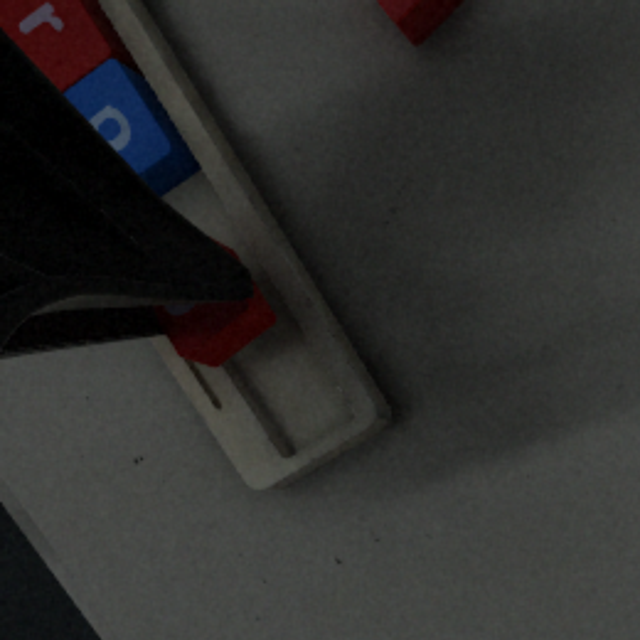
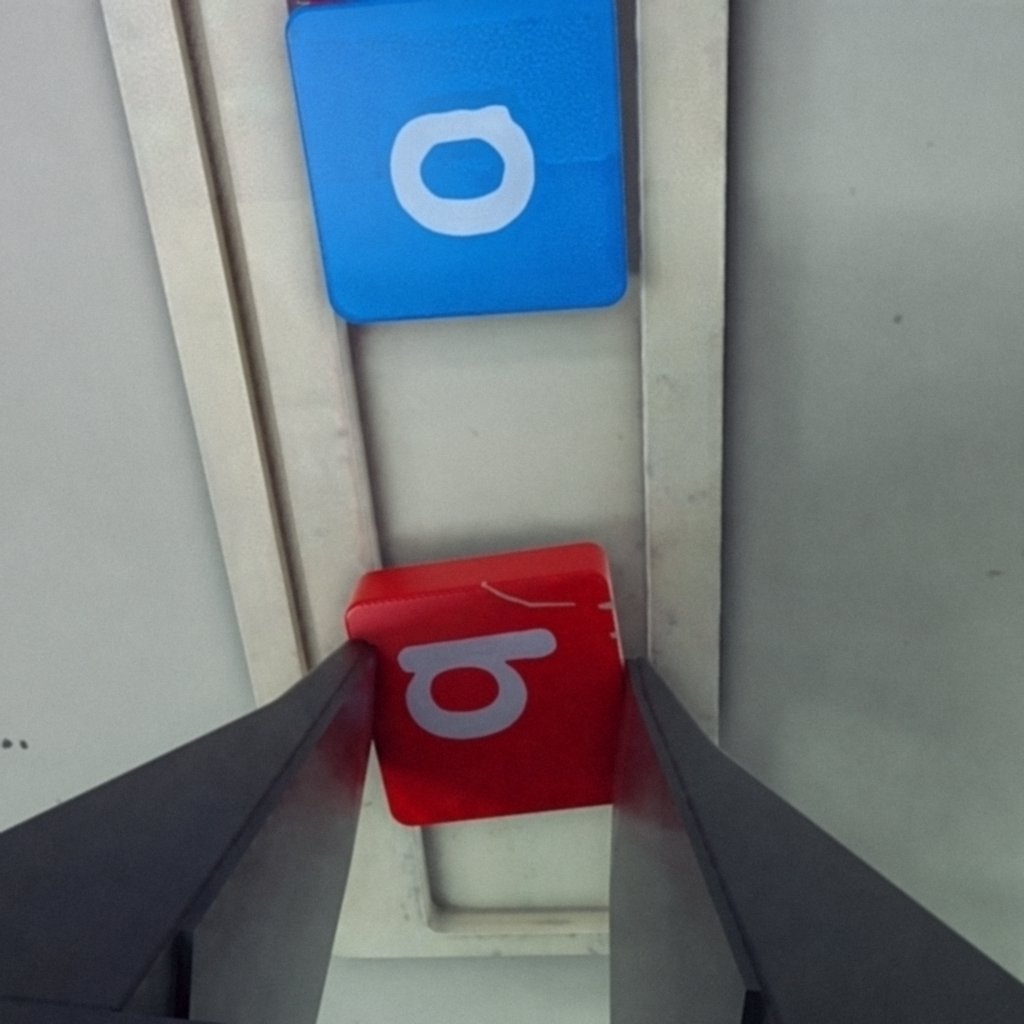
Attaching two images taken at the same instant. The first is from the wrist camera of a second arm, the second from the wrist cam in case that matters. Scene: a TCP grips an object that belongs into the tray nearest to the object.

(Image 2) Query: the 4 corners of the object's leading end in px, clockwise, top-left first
(352, 572), (605, 537), (638, 761), (402, 788)

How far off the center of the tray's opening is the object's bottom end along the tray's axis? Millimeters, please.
3 mm

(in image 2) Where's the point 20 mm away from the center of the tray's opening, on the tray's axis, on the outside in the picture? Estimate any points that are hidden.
(509, 756)

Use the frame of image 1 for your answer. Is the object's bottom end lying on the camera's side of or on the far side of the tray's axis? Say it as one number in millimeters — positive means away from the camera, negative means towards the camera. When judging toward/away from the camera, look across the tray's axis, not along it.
1

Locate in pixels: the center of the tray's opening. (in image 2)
(517, 652)

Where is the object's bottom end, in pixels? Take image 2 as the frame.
(499, 669)

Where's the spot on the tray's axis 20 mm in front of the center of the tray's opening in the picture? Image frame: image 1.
(170, 285)

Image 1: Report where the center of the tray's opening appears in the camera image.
(237, 309)

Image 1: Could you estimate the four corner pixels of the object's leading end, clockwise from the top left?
(167, 297), (232, 246), (280, 320), (213, 371)

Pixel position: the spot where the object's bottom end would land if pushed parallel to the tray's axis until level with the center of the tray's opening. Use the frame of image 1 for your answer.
(233, 312)

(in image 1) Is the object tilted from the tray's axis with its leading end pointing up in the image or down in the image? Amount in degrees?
Down, 6°

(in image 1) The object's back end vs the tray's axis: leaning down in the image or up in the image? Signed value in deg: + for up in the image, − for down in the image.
6

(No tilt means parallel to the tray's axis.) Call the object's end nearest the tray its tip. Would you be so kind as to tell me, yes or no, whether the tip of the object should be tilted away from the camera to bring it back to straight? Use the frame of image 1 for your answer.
Yes

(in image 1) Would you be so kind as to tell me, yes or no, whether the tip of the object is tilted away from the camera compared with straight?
No

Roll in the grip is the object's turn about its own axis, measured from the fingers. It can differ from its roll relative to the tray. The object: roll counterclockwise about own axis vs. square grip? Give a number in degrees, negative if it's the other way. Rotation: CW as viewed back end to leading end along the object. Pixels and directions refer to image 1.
15

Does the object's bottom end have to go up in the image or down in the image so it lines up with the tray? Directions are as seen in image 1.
Up

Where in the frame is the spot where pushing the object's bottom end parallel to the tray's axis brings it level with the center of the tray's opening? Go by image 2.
(500, 653)

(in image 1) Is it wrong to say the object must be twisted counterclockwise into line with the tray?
Yes

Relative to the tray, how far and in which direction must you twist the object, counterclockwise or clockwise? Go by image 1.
Twist it 6° clockwise.

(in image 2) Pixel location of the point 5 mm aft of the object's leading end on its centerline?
(497, 688)

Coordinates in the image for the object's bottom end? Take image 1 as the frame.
(223, 309)
